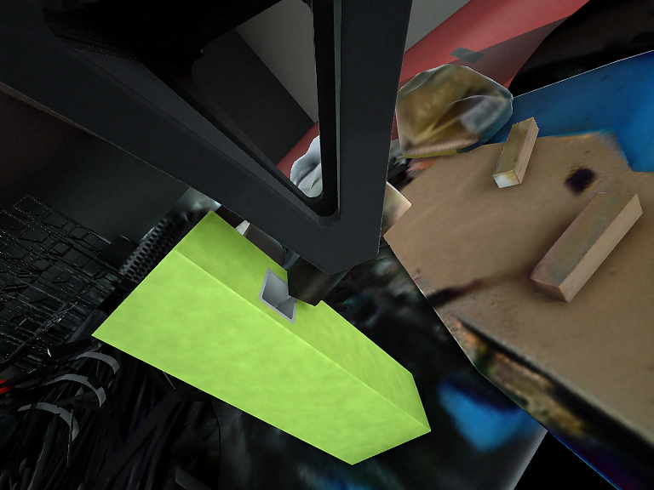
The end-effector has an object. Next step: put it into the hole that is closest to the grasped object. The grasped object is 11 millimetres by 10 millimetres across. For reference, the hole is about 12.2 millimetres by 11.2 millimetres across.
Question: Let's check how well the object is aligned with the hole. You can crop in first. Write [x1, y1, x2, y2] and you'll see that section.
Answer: [230, 250, 330, 350]
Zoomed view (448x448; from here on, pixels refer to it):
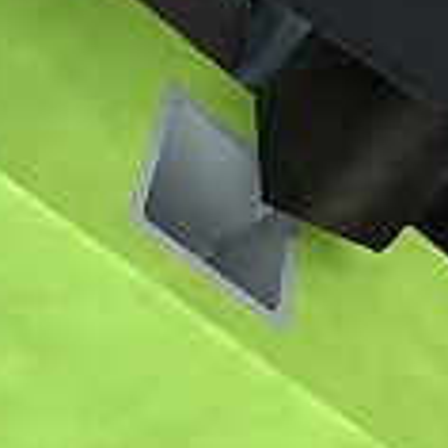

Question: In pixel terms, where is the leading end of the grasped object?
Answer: (314, 175)

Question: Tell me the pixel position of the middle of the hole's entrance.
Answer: (224, 201)

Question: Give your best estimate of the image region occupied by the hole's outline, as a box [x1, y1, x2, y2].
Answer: [141, 96, 292, 316]

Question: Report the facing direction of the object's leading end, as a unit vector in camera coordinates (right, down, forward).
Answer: [-0.61, 0.71, 0.35]

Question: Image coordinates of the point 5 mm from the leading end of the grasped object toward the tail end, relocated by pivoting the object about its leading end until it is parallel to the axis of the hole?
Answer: (366, 135)

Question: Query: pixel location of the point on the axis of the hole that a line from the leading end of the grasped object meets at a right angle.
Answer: (261, 172)

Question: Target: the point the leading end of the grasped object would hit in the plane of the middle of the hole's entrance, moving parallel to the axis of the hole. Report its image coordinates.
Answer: (278, 203)

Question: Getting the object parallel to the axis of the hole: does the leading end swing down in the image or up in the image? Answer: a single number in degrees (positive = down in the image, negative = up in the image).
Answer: -10

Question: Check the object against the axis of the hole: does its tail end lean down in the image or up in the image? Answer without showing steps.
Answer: Up

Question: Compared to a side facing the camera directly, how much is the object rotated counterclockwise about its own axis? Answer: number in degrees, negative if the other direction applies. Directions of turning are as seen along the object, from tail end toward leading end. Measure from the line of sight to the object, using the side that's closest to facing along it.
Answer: +31

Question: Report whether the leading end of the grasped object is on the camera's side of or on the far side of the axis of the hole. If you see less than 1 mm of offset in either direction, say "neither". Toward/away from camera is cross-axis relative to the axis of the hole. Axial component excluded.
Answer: Far side

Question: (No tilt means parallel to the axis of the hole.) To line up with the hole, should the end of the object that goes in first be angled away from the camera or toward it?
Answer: toward

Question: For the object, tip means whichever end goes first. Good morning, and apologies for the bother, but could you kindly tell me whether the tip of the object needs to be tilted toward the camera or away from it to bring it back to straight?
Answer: Toward

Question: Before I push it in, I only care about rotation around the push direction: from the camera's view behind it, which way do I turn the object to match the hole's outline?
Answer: Clockwise
